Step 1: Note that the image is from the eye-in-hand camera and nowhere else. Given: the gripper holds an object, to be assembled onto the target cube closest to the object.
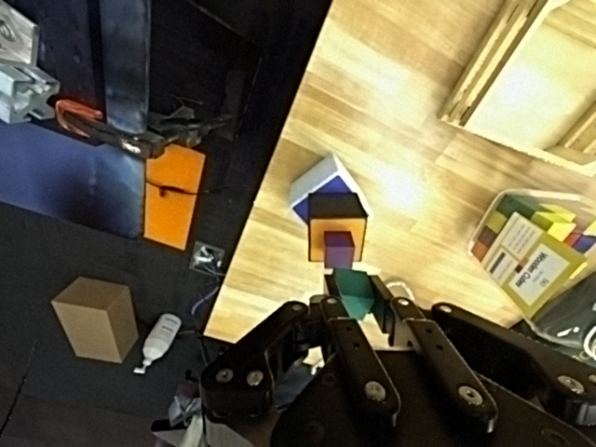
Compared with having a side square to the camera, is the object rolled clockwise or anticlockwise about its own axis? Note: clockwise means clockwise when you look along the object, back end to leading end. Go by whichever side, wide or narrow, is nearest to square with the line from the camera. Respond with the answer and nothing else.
clockwise

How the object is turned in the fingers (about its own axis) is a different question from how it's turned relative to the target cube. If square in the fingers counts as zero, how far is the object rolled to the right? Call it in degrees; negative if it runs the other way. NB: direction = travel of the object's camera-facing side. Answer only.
+10

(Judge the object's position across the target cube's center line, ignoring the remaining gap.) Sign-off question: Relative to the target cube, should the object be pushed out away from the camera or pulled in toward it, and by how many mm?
Out away from the camera, 1.9 mm

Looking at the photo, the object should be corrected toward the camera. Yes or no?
No

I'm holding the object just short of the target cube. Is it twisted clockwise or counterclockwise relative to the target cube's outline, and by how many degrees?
Clockwise, 10 degrees.

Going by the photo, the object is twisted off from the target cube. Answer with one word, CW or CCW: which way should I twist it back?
CCW

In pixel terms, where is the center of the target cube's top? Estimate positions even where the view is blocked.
[339, 258]

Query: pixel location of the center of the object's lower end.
[345, 279]

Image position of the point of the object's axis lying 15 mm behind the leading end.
[348, 296]

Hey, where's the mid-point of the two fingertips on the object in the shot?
[350, 286]

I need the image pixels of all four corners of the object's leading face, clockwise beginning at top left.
[333, 265], [367, 270], [356, 292], [325, 288]

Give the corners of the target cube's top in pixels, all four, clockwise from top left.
[325, 246], [356, 247], [352, 269], [324, 269]

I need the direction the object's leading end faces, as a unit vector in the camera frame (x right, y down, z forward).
[0.03, -0.57, 0.82]

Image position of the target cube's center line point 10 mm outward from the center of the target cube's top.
[341, 266]

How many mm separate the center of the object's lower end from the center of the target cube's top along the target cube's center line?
26.9 mm

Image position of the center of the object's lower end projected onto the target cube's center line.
[343, 281]

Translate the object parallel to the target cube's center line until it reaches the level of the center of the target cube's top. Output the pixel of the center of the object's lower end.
[341, 256]

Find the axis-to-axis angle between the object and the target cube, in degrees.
3
